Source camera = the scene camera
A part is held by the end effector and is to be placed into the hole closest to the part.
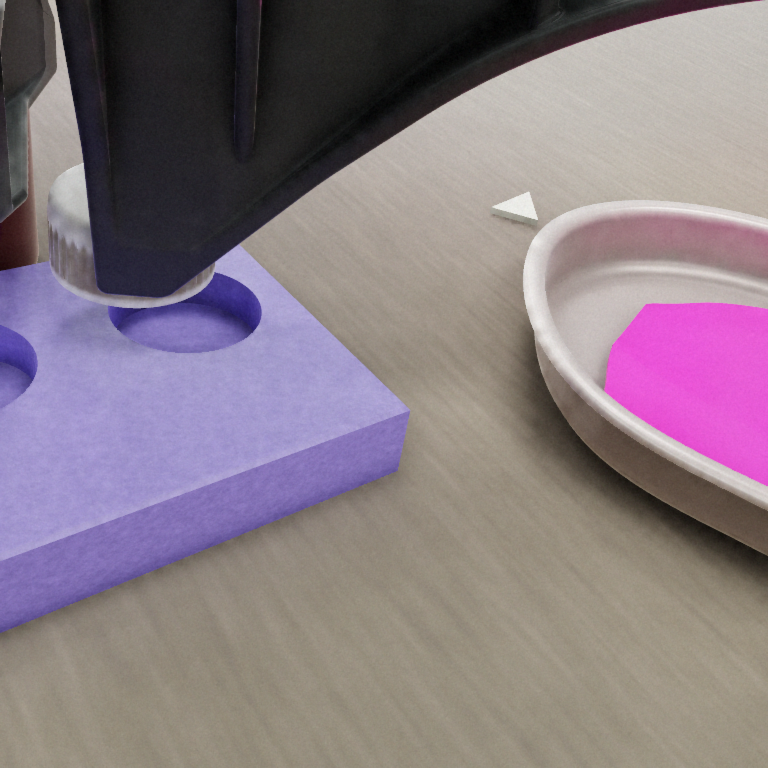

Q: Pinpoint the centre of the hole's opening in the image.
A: (186, 307)

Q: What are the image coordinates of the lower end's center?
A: (134, 263)

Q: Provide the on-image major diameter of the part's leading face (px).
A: 165

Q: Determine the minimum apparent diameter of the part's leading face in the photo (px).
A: 86

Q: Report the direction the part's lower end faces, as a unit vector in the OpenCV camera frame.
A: [-0.16, 0.77, 0.61]

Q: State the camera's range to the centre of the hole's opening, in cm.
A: 19.6 cm

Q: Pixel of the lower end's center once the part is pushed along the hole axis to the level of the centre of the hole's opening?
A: (135, 322)

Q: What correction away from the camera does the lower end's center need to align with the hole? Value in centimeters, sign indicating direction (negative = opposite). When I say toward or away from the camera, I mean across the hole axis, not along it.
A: 0.54

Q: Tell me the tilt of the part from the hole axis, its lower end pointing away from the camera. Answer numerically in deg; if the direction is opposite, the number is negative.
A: 0.6
